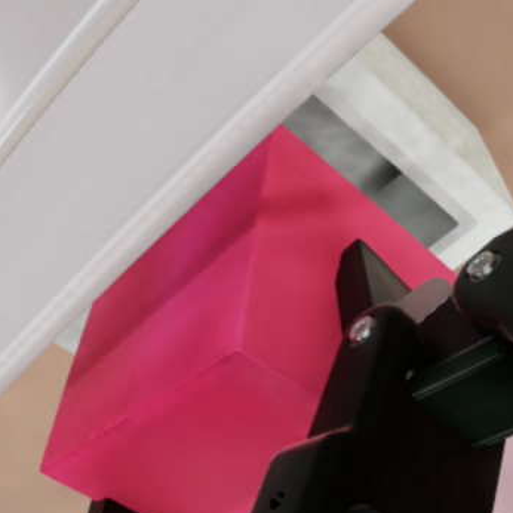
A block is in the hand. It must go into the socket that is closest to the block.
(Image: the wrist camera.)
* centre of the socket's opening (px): (280, 232)
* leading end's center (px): (278, 267)
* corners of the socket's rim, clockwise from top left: (96, 239), (279, 64), (460, 224), (281, 355)
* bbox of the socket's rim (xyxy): [96, 64, 460, 355]
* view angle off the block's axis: 44°
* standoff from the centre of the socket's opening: 6.8 mm
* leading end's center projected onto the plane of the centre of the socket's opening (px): (277, 248)
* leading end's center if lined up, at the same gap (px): (282, 250)

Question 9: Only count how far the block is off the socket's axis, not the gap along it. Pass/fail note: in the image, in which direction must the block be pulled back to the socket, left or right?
Right

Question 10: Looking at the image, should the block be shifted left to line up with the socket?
No

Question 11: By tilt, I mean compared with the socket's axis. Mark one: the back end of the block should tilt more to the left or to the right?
right

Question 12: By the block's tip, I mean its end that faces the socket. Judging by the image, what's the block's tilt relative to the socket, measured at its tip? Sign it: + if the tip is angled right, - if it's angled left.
8°

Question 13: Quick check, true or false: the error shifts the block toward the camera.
False

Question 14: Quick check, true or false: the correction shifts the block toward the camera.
True

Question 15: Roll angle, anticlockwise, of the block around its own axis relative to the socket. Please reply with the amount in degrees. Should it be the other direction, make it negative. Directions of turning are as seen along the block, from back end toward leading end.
1

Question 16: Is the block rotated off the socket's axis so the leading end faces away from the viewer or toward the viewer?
toward

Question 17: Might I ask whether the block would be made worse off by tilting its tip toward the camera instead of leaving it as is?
Yes
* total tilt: 8°
